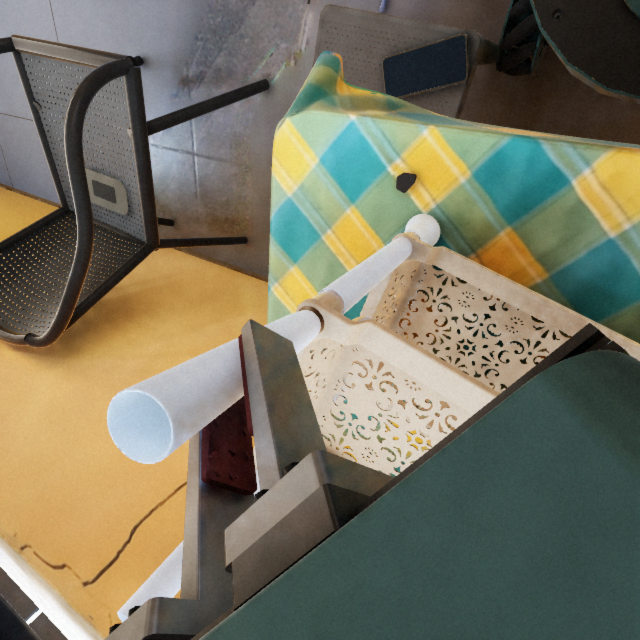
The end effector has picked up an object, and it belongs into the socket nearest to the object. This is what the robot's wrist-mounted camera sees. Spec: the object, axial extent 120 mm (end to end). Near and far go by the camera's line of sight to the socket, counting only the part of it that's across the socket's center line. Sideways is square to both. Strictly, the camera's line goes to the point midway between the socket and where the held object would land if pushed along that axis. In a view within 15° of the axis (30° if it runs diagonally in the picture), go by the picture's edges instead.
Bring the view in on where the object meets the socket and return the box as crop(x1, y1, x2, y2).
crop(250, 300, 350, 400)
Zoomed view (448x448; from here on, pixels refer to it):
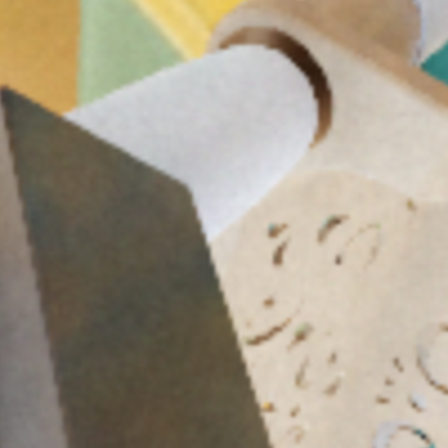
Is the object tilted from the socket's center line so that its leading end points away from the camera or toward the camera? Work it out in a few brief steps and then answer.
If it were straight, the object would be seen about 42° from end-on
It's seen about 21° from end-on
Its tail end leans 42 - 21 = 21° toward the camera, so its leading end points away from the camera
Final answer: away
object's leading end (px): (253, 110)
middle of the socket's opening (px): (272, 90)
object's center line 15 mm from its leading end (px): (208, 138)
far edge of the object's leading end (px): (203, 148)
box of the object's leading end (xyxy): [189, 44, 317, 176]
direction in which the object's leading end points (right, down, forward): [0.28, -0.18, 0.94]
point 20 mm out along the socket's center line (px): (174, 167)
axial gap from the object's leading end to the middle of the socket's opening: 5.1 mm
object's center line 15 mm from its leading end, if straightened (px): (178, 169)
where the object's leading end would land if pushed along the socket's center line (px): (276, 92)
